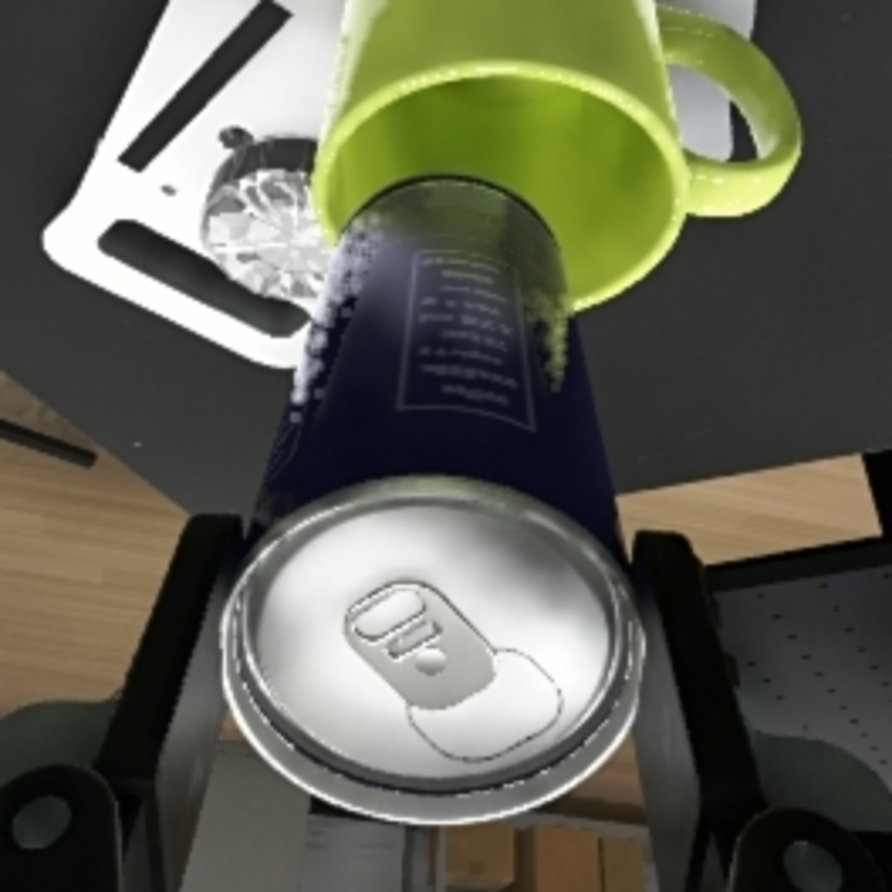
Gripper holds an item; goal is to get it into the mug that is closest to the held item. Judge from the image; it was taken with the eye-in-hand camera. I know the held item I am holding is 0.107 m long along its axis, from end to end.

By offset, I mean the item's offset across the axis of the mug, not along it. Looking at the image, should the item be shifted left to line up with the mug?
No

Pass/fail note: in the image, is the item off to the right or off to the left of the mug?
Off to the left

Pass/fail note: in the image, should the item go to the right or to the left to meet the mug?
To the right

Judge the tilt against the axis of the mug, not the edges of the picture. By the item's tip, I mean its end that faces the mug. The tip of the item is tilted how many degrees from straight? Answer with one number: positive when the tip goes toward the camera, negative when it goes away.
-25.8°
